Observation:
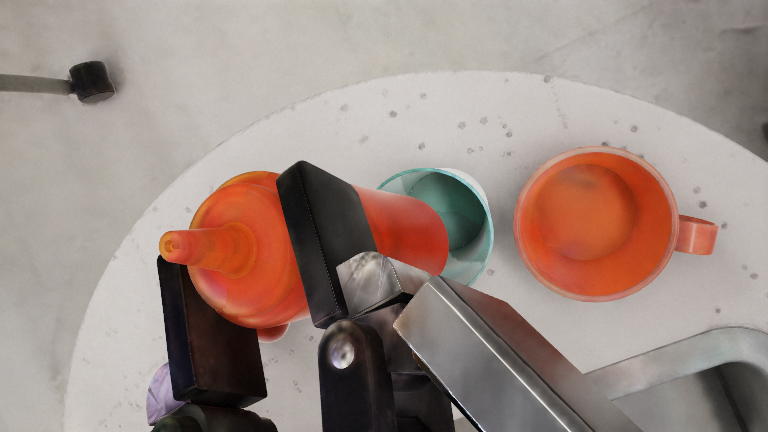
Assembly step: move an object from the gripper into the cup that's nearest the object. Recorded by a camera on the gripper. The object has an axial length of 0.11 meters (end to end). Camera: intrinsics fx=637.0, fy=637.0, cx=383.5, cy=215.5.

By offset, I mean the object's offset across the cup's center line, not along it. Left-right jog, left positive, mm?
-6.6 mm

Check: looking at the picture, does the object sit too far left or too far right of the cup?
Too far left

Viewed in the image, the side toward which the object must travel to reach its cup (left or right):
Right

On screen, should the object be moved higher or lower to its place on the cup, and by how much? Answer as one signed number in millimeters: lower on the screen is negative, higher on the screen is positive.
+2.3 mm

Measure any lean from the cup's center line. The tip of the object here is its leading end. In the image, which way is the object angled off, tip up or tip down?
Tip down

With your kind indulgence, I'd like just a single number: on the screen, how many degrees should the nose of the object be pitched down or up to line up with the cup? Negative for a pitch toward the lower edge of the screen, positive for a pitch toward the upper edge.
+6°

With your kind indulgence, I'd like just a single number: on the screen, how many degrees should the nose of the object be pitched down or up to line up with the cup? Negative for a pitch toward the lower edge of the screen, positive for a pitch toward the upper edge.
+6°

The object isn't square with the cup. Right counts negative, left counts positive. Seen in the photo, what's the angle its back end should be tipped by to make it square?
-9°

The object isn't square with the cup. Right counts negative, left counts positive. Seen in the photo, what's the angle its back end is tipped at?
9°

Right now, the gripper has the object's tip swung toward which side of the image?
Right
